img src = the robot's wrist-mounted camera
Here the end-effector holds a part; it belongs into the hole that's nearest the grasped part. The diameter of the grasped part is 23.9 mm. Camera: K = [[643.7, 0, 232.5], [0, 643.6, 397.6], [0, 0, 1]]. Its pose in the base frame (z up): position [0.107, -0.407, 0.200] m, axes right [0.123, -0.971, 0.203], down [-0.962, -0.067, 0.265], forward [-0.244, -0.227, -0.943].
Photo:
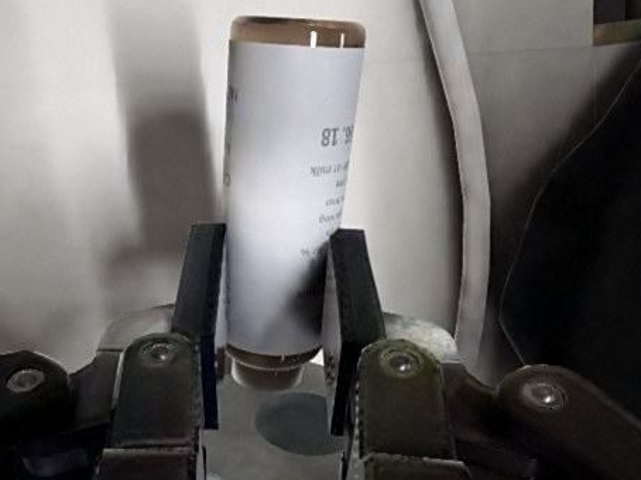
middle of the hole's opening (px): [305, 422]
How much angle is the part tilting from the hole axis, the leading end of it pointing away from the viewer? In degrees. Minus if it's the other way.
-4
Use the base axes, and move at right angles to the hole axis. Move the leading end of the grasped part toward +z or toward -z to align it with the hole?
+z
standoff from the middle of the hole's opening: 12 mm
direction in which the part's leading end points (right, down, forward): [-0.05, 0.86, 0.51]
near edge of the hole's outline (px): [303, 455]
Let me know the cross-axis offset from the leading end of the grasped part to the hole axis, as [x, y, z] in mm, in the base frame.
[0.1, -9.7, 3.5]
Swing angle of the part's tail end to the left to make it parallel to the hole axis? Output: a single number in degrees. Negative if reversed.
-1
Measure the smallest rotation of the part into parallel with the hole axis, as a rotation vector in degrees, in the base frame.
[0, -4, 1]
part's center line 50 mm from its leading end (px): [288, 141]
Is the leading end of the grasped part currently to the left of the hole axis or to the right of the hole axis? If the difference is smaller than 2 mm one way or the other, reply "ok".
left
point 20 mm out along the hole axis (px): [316, 349]
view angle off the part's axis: 62°
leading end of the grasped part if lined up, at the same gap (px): [312, 380]
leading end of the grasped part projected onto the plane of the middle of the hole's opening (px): [262, 415]
